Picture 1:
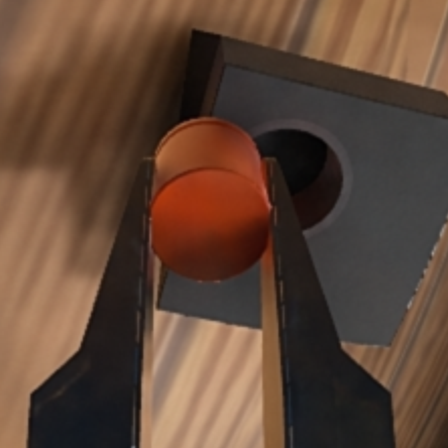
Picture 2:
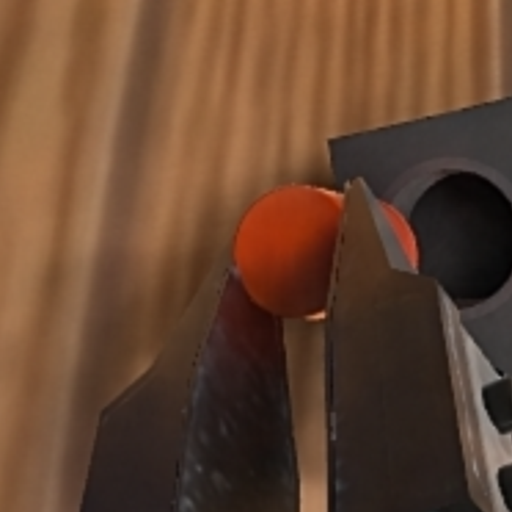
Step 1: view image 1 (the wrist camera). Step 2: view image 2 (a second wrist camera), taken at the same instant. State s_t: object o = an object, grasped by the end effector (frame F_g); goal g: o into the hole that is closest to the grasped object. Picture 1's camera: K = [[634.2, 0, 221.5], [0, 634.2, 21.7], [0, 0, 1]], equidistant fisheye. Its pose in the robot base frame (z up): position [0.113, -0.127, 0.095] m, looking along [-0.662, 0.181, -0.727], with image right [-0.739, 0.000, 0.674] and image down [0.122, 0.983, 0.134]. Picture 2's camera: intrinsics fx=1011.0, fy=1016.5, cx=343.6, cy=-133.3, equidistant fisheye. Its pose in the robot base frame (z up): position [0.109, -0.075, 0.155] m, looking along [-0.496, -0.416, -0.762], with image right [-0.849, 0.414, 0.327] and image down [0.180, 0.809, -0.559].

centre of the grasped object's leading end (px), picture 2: [358, 258]
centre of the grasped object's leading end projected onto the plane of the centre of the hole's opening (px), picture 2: [359, 257]
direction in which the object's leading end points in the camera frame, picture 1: [-0.04, -0.09, 1.00]
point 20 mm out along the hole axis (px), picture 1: [301, 244]
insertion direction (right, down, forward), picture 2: [0.31, 0.30, 0.90]
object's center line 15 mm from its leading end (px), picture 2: [319, 254]
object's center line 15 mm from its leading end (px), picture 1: [208, 202]
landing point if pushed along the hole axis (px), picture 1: [207, 166]
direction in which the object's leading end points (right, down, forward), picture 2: [0.33, 0.38, 0.86]
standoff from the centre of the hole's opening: 0.8 mm
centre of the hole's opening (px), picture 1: [284, 184]
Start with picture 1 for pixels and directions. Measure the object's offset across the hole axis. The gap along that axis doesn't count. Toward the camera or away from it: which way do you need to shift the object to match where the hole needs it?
Away
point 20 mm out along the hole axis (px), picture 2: [414, 247]
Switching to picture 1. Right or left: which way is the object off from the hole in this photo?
It's off to the left.
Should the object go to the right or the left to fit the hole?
It should go to the right.
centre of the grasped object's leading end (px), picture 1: [207, 168]
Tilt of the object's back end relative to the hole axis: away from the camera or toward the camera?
toward
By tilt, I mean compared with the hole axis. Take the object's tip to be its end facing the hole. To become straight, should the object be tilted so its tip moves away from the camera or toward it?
It should be tilted so its tip moves toward the camera.
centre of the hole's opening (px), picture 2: [450, 239]
